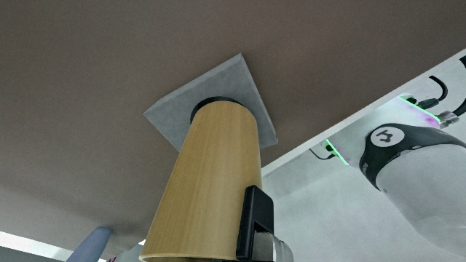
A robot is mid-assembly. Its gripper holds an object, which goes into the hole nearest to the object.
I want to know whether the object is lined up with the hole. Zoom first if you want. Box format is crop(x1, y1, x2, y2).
crop(110, 12, 360, 262)
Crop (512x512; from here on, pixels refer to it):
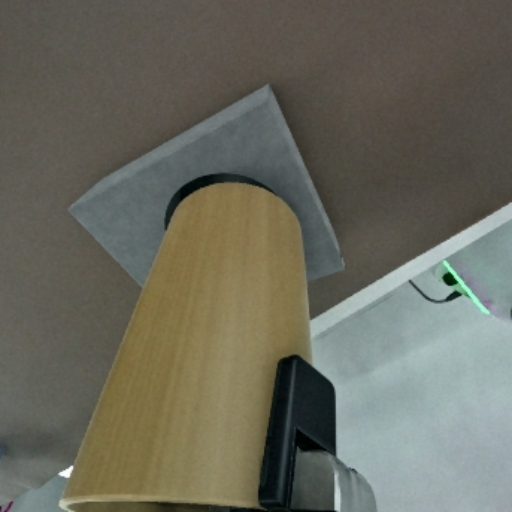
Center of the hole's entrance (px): (228, 234)
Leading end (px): (236, 236)
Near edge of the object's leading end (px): (247, 182)
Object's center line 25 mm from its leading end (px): (232, 265)
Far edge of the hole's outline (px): (219, 281)
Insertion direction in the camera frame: [0.05, -0.57, 0.82]
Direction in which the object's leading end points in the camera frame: [0.05, -0.68, 0.73]
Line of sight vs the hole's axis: 34°
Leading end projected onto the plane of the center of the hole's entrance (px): (237, 231)
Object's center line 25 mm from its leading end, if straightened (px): (231, 261)
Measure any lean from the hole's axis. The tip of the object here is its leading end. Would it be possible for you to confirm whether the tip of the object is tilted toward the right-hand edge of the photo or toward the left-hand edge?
It is tilted toward the left-hand edge.
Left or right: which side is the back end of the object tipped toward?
Right
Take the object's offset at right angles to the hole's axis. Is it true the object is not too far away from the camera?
Yes
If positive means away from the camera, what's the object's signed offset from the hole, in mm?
-4.0 mm
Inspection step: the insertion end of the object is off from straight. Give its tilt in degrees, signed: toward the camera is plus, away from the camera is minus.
8°
